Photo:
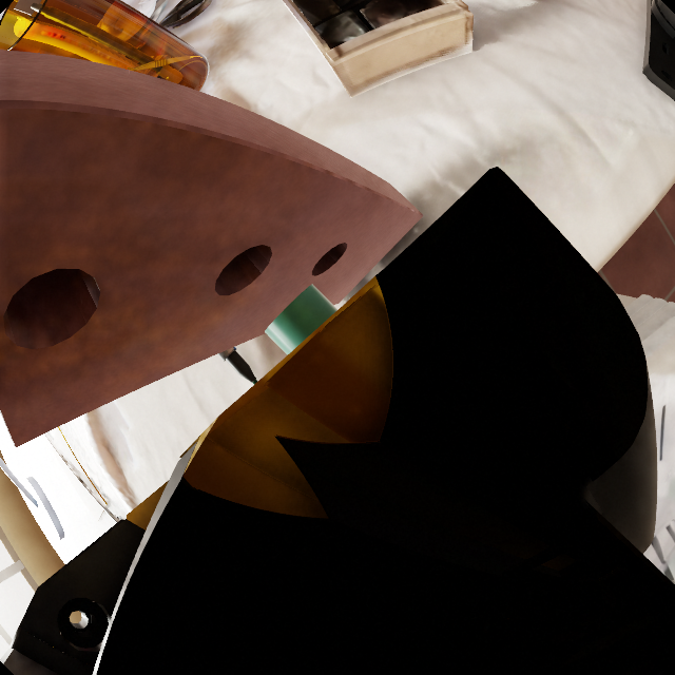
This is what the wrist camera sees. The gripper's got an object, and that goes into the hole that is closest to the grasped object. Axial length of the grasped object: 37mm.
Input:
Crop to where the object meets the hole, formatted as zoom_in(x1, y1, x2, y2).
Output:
zoom_in(200, 180, 370, 350)
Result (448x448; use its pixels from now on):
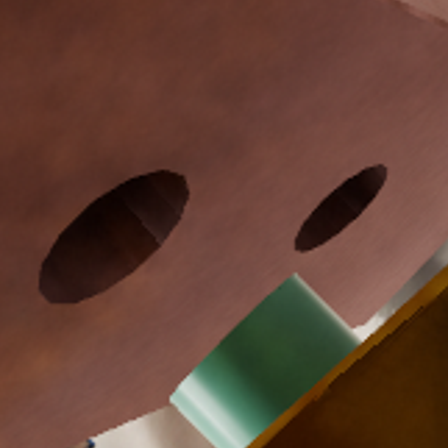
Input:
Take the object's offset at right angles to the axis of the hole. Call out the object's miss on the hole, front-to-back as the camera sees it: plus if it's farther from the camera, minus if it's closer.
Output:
-2 mm
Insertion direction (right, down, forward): [-0.66, -0.75, 0.10]
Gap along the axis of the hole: 15 mm
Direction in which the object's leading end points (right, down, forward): [-0.70, -0.71, -0.09]
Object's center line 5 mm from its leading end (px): (271, 376)
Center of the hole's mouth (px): (115, 239)
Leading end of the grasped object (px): (229, 335)
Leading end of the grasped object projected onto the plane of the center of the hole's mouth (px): (127, 214)
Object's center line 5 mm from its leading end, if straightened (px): (267, 378)
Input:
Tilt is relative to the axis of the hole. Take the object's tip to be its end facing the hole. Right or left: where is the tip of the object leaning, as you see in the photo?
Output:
left
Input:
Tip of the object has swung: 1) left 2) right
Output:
1
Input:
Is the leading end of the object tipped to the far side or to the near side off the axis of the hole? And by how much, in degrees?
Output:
11 degrees to the near side
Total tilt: 11 degrees
